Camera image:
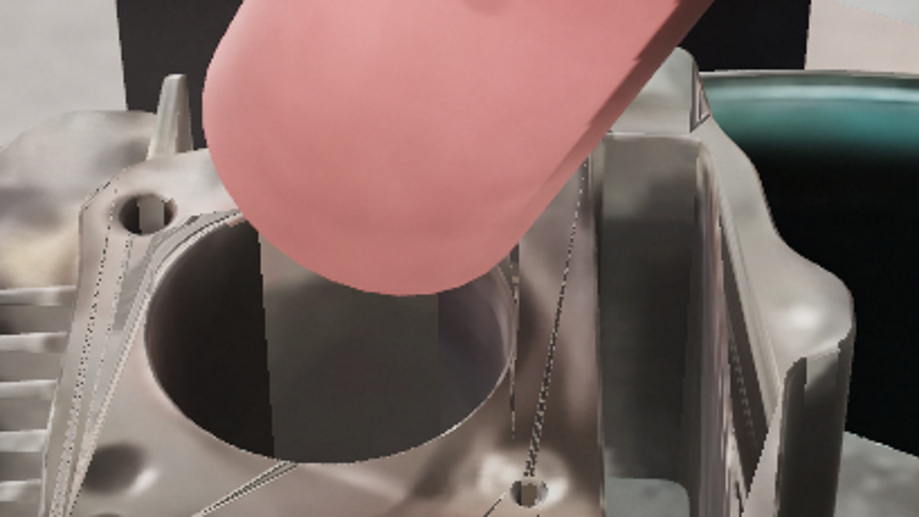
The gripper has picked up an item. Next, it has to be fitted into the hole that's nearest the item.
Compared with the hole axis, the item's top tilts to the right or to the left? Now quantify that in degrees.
Right, 21°
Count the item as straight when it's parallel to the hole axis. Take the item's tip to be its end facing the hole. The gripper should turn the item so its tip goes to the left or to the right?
So the tip goes to the right.
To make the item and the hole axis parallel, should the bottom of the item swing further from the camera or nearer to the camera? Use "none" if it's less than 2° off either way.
Nearer
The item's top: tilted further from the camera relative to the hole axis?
No
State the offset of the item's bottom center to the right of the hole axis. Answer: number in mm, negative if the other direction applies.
+6.4
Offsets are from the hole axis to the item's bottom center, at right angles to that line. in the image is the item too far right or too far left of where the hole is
too far right
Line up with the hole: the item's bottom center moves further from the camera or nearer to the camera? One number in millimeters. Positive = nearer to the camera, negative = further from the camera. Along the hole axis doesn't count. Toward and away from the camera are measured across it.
+13.2
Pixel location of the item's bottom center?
[373, 137]
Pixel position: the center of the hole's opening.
[330, 325]
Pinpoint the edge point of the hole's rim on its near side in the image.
[335, 462]
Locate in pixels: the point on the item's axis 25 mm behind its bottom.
[442, 36]
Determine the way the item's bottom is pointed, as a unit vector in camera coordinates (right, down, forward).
[-0.38, 0.46, 0.80]
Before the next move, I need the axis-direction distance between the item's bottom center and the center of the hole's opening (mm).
21.0 mm
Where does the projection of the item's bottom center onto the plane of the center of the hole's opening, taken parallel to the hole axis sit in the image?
[376, 252]
